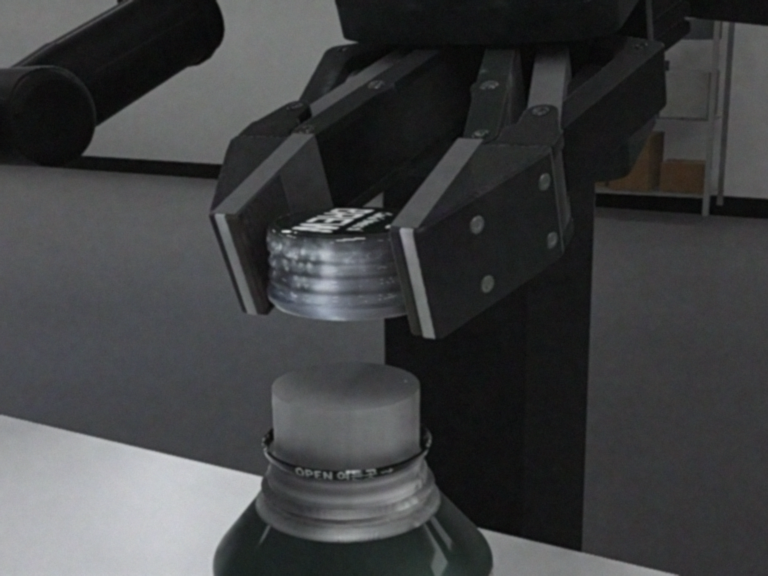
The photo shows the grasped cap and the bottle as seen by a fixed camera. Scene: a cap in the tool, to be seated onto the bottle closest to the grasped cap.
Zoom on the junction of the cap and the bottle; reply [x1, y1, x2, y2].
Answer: [150, 160, 480, 490]
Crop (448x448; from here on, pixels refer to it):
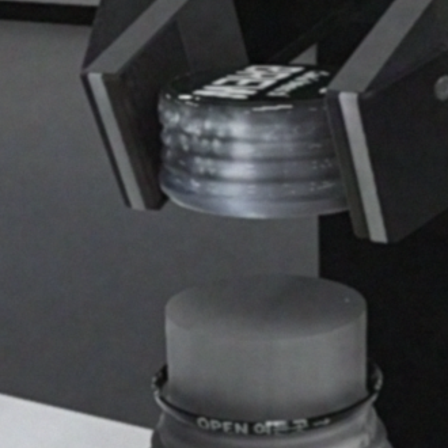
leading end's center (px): (277, 188)
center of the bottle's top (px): (265, 305)
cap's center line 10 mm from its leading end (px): (275, 129)
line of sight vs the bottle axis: 71 degrees
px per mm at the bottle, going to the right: 6.0
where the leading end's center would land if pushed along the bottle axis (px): (279, 303)
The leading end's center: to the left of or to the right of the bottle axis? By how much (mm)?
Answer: 2.3 mm right
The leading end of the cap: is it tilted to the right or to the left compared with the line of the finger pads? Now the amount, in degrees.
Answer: 0 degrees
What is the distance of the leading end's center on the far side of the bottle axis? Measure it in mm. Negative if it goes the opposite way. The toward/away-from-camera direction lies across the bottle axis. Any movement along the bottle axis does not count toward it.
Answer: 0.5
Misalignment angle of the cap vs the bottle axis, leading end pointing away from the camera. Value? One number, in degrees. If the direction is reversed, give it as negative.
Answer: 1
